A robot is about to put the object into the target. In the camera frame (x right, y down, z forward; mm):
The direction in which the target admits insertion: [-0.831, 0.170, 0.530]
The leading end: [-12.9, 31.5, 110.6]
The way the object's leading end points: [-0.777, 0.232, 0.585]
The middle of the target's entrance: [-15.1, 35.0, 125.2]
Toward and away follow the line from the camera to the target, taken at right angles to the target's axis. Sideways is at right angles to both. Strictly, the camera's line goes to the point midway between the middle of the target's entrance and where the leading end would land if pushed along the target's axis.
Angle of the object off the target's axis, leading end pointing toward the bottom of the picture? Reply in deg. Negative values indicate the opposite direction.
+3

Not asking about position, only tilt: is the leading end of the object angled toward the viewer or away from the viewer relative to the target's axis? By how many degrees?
away, 5°

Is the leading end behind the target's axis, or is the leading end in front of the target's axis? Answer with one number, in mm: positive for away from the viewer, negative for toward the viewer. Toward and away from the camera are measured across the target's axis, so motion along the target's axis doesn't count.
-11.3

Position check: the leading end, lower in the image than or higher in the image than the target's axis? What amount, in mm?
lower, 0.7 mm
